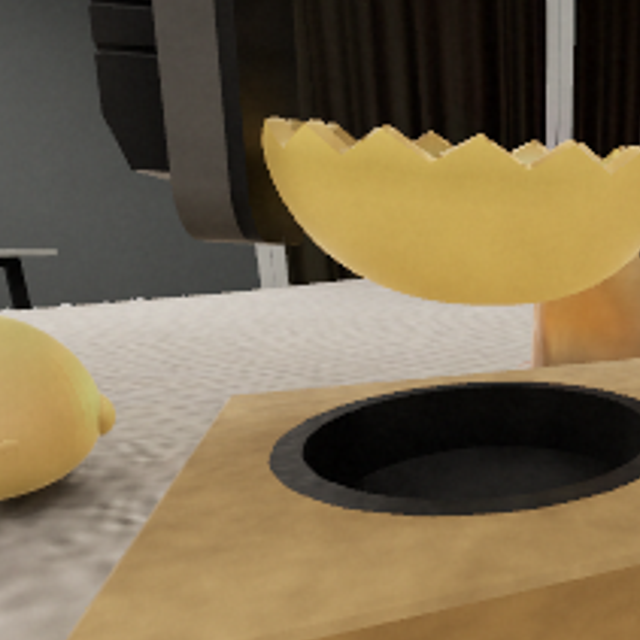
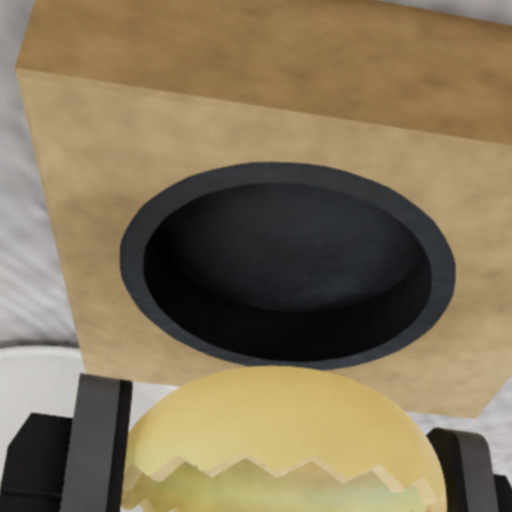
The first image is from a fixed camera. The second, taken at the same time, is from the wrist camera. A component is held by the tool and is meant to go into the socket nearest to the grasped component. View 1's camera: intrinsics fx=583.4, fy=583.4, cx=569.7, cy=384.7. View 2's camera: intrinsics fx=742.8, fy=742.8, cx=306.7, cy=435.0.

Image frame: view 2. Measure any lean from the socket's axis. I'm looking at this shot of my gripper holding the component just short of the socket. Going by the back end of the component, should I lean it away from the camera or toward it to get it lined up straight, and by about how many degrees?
Toward the camera, 9.4°
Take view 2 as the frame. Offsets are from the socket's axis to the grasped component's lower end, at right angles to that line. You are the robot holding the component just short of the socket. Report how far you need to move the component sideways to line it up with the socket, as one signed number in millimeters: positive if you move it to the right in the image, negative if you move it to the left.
-0.6 mm
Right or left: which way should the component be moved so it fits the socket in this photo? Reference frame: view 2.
left
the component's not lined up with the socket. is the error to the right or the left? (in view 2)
to the right
